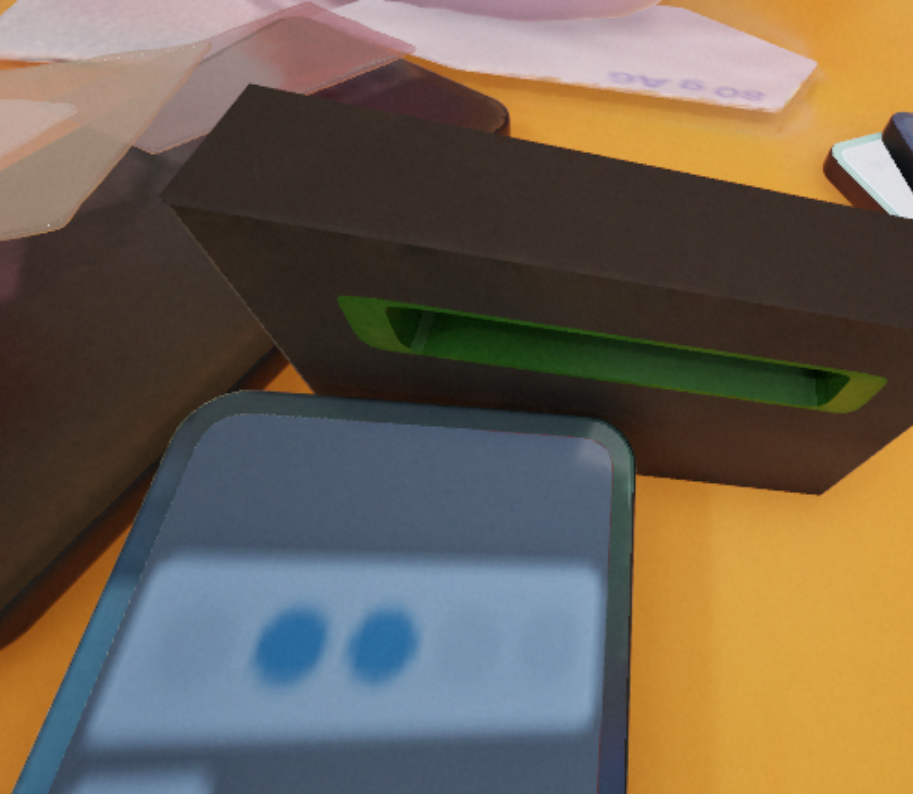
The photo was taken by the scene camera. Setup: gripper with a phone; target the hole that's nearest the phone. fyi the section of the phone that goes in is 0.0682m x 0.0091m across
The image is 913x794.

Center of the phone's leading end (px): x=437, y=411
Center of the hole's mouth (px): x=629, y=362
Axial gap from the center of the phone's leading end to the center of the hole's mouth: 4.4 mm
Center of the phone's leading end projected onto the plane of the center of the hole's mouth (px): x=444, y=389
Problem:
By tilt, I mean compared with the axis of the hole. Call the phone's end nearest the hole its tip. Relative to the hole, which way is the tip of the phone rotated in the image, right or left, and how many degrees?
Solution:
Left, 4 degrees
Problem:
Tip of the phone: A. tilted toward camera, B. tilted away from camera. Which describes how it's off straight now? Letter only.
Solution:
A
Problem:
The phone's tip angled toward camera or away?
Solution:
toward
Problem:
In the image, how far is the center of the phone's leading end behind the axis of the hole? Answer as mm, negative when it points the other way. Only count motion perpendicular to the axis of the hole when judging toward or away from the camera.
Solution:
+20.9
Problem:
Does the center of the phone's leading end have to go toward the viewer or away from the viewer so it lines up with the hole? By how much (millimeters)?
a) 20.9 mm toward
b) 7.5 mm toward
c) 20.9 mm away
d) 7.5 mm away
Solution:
a
